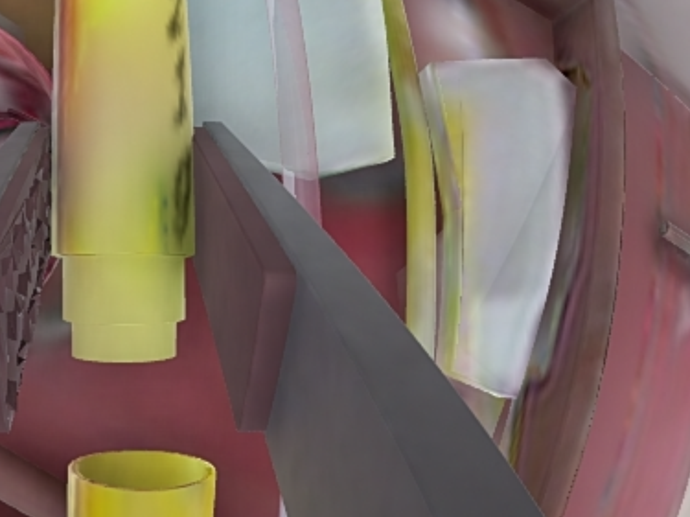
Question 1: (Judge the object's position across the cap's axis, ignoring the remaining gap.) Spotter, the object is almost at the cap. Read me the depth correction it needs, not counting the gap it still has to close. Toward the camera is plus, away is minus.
+3.0 mm
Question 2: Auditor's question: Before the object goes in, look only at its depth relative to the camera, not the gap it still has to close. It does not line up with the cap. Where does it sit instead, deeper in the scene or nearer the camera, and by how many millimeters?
Deeper in the scene, 3.0 mm
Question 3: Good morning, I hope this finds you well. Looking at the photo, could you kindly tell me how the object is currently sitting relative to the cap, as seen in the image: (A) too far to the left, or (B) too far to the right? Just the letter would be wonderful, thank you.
A
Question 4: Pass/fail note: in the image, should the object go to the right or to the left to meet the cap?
To the right
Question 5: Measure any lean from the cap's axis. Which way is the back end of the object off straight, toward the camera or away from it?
Toward the camera, by 3°.
